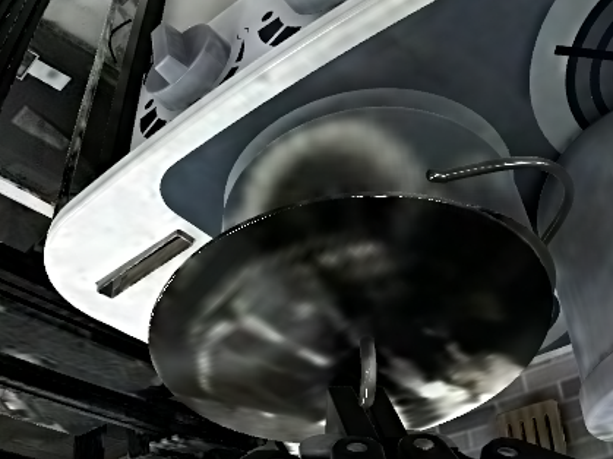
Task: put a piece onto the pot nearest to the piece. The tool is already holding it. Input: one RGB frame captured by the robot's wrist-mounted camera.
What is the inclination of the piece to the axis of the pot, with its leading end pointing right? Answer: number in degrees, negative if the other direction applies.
-1.2
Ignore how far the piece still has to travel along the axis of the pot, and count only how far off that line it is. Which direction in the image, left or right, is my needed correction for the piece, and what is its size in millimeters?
Right, 11.6 mm
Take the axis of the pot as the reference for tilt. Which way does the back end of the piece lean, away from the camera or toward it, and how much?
Toward the camera, 6.9 degrees.
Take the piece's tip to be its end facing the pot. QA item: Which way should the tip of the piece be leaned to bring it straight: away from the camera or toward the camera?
The tip should be leaned 6.9° toward the camera.
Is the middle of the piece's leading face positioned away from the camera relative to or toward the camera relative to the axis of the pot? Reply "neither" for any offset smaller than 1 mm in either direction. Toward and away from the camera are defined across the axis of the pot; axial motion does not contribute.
toward
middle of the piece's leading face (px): [354, 349]
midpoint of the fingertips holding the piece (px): [354, 417]
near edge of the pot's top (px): [375, 203]
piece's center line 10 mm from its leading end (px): [358, 378]
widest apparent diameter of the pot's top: 347 px
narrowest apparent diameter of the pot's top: 186 px
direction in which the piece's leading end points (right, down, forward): [0.00, -0.81, 0.58]
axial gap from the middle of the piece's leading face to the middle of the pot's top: 2.20 cm
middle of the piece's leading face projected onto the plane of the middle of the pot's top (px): [347, 287]
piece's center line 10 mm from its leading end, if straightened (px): [357, 380]
